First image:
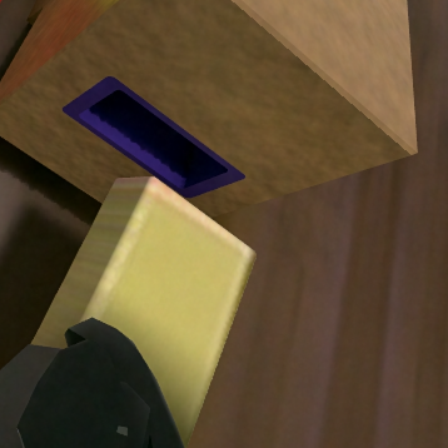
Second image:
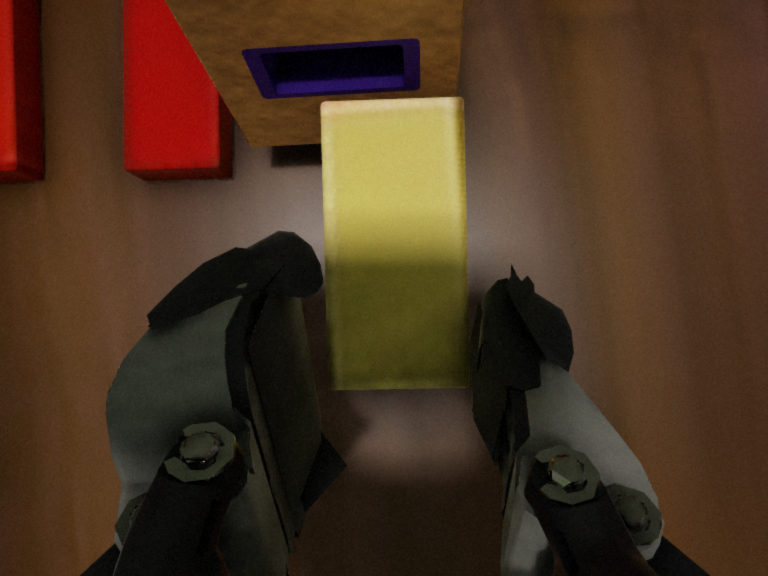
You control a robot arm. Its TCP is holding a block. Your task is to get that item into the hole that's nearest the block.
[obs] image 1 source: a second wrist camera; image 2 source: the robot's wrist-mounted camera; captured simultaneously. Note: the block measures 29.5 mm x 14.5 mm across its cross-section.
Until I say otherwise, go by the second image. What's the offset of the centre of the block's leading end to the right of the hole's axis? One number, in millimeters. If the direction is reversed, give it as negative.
+12.3
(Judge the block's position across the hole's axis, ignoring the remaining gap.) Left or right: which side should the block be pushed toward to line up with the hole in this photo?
left
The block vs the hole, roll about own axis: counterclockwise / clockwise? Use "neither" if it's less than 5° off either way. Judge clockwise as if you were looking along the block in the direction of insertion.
neither
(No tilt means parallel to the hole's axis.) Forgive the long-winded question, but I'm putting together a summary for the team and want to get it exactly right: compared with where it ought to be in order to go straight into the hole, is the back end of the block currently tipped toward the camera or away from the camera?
Away
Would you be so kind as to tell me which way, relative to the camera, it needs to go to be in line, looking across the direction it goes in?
Away from the camera
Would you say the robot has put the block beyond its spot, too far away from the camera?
No
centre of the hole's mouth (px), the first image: (152, 143)
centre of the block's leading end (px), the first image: (186, 214)
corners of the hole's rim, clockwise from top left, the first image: (77, 115), (118, 88), (230, 170), (181, 189)
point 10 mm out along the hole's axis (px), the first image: (140, 182)
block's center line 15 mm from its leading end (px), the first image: (156, 283)
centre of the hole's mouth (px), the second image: (335, 70)
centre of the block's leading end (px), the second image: (392, 107)
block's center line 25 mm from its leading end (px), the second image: (395, 223)
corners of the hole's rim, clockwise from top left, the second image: (258, 53), (402, 44), (405, 86), (276, 94)
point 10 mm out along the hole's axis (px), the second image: (335, 111)
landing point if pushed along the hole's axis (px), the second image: (391, 66)
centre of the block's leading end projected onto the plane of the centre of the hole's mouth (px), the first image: (196, 173)
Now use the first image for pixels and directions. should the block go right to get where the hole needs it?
no
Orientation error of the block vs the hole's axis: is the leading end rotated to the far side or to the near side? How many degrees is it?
13° to the near side
